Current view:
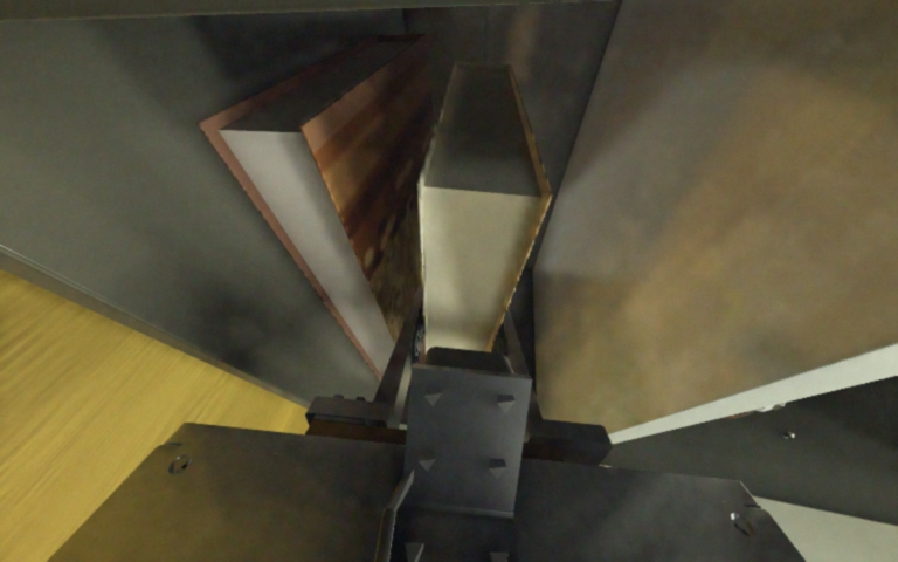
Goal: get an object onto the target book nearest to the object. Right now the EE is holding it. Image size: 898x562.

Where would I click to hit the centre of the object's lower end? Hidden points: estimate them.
(438, 261)

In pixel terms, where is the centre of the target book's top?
(421, 251)

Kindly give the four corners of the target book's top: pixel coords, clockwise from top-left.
(304, 125), (427, 32), (445, 276), (417, 392)

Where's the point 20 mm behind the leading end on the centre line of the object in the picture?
(462, 263)

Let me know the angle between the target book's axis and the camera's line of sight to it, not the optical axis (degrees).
75.5

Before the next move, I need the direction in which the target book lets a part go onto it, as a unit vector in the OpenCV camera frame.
[-0.98, -0.11, 0.14]

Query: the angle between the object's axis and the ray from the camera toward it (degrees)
86.5

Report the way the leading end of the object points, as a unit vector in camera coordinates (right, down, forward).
[-1.00, -0.10, 0.01]

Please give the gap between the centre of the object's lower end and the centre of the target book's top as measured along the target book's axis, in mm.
19.1

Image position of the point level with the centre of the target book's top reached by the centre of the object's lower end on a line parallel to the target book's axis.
(417, 258)

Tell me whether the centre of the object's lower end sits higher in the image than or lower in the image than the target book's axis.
Lower

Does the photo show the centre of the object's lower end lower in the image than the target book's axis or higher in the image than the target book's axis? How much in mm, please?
7.3 mm lower

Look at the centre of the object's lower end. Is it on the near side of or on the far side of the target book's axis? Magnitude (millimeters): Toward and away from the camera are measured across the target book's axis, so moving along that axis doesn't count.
Unclear from this view: somewhere between 20.0 mm to the near side and 2.0 mm to the near side. I'd look again from closer, or from another side.

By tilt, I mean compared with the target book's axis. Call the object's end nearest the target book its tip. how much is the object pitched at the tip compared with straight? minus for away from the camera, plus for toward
+7.0°

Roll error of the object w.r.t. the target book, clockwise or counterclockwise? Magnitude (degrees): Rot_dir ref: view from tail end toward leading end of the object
1.0° clockwise
